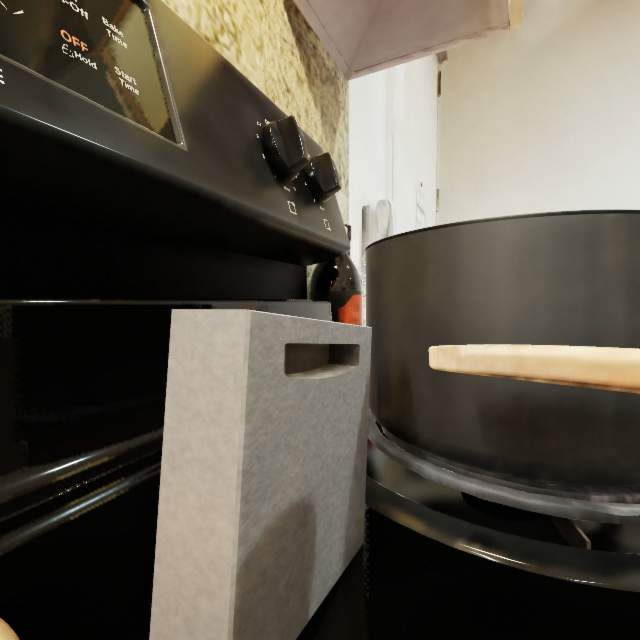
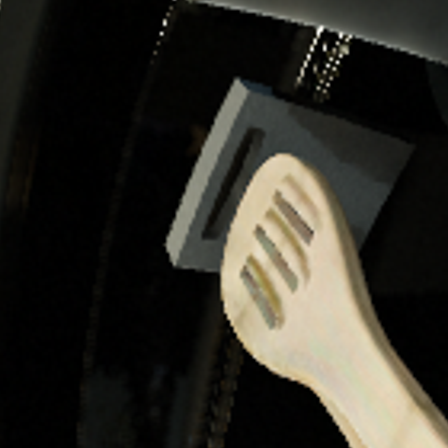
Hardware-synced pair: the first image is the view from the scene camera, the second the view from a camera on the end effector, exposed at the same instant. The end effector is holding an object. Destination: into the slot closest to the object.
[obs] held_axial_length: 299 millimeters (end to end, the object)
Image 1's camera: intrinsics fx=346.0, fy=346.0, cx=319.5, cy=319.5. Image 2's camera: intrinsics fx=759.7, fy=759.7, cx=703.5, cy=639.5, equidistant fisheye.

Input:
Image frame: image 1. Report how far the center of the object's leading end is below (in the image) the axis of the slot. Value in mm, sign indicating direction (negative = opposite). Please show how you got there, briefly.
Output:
Leading end at [430, 356], slot at [329, 360]
Gap along the axis ≈ 27.6 mm
Pushed straight in, it lands at [332, 350]
Its miss has a component of 10.3 px toward the top of the picture
Scale that way ≈ 3.49 px/mm
Offset = 10.3 / 3.49 = 3.0 mm
=> -3.0
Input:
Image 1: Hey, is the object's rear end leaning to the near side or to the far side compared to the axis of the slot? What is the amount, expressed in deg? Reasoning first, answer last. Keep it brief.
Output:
If it were straight, the object would be seen about 80° from end-on
It's seen about 80° from end-on
Its rear end leans 80 - 80 = 0°
=> 0°
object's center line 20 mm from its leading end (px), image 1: [522, 361]
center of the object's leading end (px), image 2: [246, 204]
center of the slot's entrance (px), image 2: [233, 185]
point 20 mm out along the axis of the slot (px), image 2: [246, 203]
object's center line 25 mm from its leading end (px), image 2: [263, 232]
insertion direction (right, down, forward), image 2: [-0.63, -0.73, 0.27]
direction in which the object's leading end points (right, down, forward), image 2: [-0.62, -0.73, 0.28]
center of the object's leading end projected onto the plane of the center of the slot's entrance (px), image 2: [229, 178]
